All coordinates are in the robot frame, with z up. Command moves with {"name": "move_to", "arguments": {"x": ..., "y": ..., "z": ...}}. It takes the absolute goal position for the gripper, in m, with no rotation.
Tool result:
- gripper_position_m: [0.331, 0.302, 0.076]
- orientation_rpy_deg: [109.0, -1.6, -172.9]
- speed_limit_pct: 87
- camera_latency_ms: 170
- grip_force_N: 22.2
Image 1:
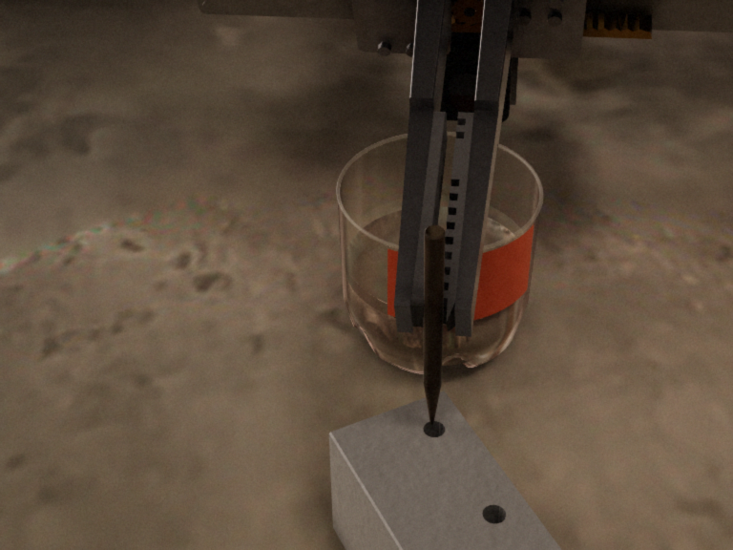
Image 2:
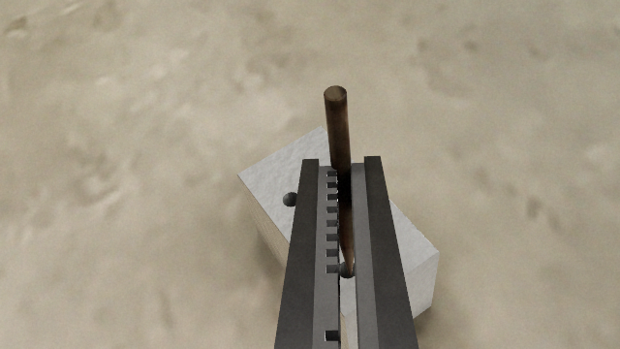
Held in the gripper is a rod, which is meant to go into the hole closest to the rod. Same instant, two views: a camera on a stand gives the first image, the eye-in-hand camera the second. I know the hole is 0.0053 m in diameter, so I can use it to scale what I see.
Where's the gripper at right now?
[0.331, 0.302, 0.076]
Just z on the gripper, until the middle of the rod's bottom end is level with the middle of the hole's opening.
{"name": "move_to", "arguments": {"x": 0.331, "y": 0.302, "z": 0.076}}
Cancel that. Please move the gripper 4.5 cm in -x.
{"name": "move_to", "arguments": {"x": 0.286, "y": 0.302, "z": 0.076}}
